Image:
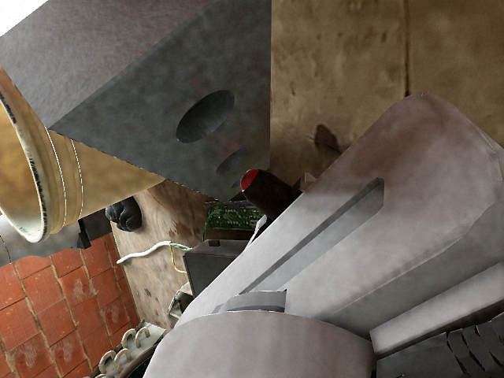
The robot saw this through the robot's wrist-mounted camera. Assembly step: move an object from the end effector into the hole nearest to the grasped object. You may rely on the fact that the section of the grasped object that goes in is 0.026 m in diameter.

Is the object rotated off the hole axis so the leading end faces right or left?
Left
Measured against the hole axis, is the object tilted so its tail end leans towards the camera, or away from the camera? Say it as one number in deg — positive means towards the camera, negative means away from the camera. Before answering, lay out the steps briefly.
If it were straight, the object would be seen about 79° from end-on
It's seen about 96° from end-on
Its tail end leans 96 - 79 = 17° away from the camera, so its leading end points towards the camera
Final answer: -17
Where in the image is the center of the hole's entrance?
(232, 161)
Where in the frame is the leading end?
(243, 175)
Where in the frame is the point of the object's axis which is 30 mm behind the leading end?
(277, 199)
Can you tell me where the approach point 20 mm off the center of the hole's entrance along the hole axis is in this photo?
(250, 182)
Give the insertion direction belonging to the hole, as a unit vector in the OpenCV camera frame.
[-0.63, -0.76, 0.14]
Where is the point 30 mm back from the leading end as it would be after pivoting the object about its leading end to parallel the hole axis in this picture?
(271, 208)
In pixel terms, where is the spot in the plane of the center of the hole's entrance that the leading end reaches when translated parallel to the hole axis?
(232, 161)
